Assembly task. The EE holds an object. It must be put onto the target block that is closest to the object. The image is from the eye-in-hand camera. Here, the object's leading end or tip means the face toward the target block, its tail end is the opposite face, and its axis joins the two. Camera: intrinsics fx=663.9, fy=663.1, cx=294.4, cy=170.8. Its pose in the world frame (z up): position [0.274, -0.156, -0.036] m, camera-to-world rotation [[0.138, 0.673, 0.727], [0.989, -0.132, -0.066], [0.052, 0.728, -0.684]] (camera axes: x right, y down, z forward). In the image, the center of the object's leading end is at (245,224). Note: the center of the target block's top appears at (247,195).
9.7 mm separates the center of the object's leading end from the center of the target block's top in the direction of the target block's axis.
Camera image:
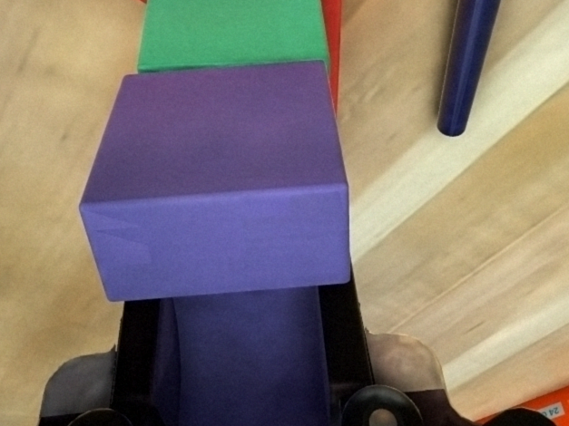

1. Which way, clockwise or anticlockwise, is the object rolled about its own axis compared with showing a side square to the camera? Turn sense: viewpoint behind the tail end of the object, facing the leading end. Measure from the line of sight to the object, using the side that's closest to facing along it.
Anticlockwise
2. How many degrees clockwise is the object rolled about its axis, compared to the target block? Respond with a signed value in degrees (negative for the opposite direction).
-2
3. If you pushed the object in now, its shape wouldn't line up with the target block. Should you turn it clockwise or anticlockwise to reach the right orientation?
Turn it clockwise.
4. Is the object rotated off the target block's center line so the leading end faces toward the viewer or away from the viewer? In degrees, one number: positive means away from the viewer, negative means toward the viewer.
12
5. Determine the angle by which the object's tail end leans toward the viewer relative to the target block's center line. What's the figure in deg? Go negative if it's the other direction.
12
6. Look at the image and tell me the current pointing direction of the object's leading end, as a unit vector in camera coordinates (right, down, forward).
[-0.06, -0.57, 0.82]
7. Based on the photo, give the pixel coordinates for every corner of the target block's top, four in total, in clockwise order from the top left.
(132,67), (332,58), (325,283), (187,291)
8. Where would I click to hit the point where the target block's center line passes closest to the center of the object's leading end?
(247,228)
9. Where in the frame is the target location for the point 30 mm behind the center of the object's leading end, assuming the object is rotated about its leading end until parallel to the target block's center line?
(245,351)
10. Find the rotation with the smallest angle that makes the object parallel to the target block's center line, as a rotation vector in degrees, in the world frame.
[2, 12, 0]
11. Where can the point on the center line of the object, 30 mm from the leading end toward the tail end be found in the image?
(245,331)
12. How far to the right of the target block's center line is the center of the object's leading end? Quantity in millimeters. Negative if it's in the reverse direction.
-0.4
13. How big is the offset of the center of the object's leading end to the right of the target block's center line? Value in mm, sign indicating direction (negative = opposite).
-0.4
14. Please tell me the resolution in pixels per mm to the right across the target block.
4.4
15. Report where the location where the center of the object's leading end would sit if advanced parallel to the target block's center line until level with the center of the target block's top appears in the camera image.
(245,190)
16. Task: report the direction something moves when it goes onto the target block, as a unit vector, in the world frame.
[0.00, 0.00, -1.00]
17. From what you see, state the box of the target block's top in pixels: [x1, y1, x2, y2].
[132, 58, 332, 291]
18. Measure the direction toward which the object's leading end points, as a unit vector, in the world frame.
[0.20, -0.04, -0.98]
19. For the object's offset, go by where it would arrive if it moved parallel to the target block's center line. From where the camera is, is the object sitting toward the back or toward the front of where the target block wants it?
front
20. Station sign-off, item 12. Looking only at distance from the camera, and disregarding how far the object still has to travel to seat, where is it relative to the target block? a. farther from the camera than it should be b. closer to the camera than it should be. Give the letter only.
b
